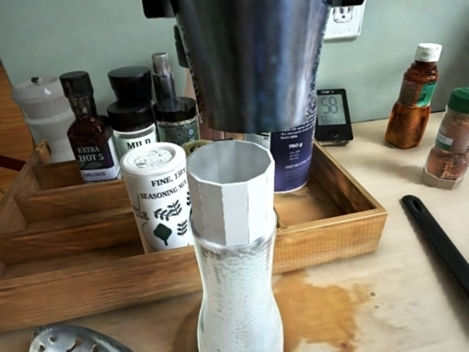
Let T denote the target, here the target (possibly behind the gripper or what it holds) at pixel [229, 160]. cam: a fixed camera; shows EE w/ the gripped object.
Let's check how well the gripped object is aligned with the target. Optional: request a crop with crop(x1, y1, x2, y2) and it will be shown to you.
crop(120, 0, 410, 290)
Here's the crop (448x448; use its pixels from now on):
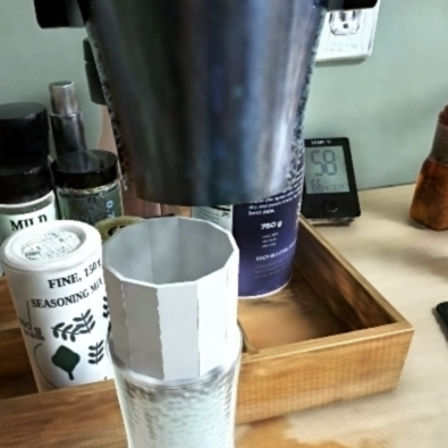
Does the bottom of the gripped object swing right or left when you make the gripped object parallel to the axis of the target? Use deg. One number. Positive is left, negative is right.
1
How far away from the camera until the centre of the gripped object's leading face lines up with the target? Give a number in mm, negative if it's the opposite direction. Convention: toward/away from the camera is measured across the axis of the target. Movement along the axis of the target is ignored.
-1
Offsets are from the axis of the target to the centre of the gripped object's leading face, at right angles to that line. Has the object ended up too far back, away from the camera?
Yes
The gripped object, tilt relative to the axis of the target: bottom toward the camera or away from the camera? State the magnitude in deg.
toward, 6°
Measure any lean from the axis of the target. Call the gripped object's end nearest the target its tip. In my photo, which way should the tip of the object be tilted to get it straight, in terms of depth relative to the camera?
Away from the camera
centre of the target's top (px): (169, 247)
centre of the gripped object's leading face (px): (208, 178)
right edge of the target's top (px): (238, 245)
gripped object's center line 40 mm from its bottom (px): (203, 16)
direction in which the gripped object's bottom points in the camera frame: [0.06, 0.89, 0.46]
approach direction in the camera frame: [0.04, 0.83, 0.55]
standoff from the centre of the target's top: 21 mm
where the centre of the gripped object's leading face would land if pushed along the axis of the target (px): (208, 244)
